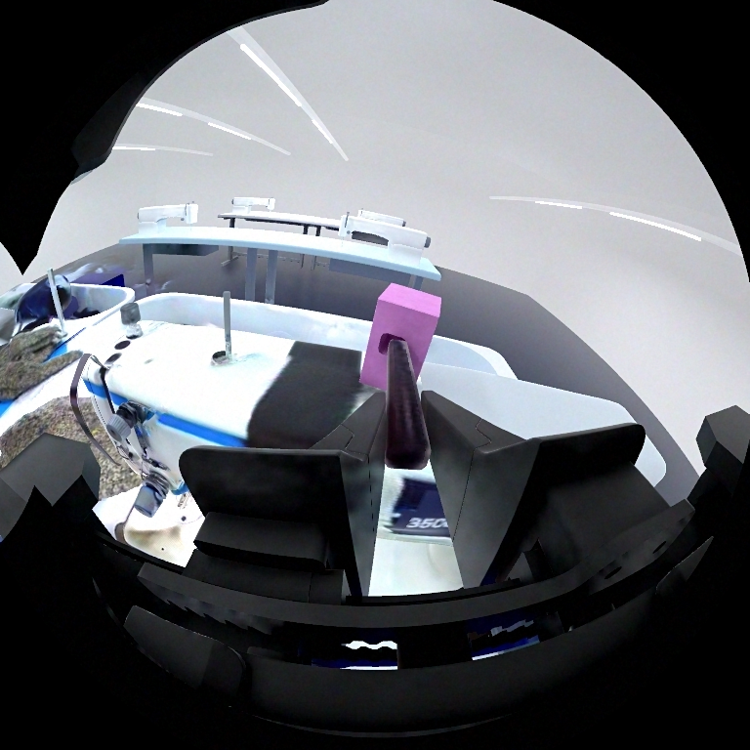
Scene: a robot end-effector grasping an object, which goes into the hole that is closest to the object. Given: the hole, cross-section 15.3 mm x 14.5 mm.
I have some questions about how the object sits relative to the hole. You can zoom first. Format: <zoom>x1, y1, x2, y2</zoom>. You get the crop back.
<zoom>330, 300, 430, 400</zoom>
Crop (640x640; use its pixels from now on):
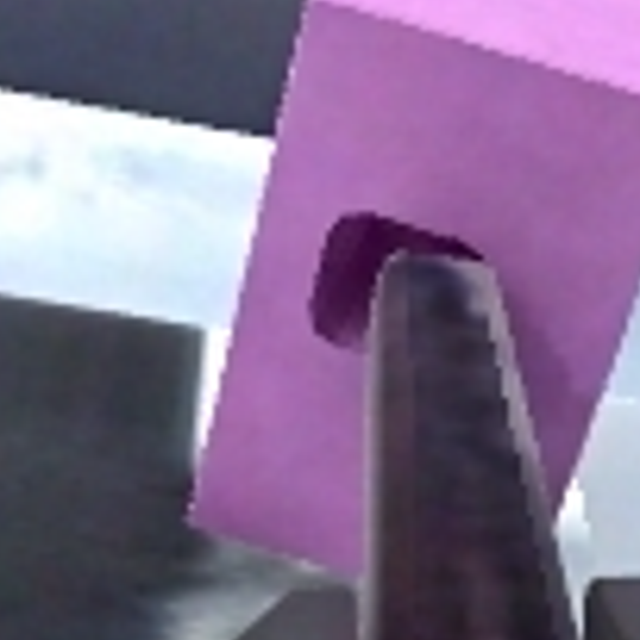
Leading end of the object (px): x=431, y=302
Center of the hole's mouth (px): x=396, y=294
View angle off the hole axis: 27 degrees
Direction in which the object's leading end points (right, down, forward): [0.03, -0.51, 0.86]
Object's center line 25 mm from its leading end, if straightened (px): x=376, y=435
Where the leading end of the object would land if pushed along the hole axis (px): x=437, y=289
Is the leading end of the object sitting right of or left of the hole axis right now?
Right
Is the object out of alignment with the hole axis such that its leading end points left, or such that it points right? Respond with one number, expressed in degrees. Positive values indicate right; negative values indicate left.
-11
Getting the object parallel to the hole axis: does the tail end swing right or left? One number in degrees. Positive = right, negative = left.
-11
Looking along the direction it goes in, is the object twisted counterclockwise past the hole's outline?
Yes.
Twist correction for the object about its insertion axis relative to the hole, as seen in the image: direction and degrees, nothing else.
clockwise 7°
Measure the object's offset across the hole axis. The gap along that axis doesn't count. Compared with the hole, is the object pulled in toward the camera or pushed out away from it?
Pulled in
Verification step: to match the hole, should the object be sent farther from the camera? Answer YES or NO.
YES
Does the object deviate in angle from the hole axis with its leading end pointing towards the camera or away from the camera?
Away
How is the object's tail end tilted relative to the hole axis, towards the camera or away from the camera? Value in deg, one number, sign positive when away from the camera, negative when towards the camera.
-5
